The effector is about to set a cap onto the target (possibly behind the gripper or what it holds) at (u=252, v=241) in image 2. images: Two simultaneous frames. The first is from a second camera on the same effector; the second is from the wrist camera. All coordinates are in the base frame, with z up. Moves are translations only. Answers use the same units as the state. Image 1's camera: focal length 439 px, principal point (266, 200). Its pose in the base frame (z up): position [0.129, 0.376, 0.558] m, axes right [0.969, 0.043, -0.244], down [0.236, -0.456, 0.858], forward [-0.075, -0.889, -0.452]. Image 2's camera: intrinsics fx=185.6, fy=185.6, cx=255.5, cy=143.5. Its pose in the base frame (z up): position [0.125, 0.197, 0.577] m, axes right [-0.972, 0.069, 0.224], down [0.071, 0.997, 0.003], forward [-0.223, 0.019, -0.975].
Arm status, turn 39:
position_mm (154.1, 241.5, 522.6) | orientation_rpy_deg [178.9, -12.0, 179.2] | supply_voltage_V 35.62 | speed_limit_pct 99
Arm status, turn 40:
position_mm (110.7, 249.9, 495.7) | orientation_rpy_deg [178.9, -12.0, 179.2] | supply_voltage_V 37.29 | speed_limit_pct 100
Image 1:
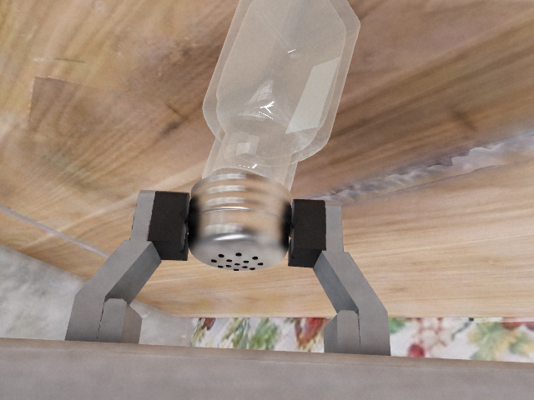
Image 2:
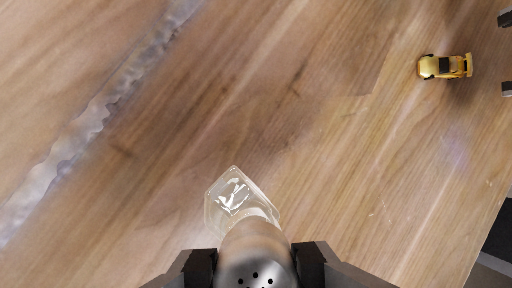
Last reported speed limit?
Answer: 100%
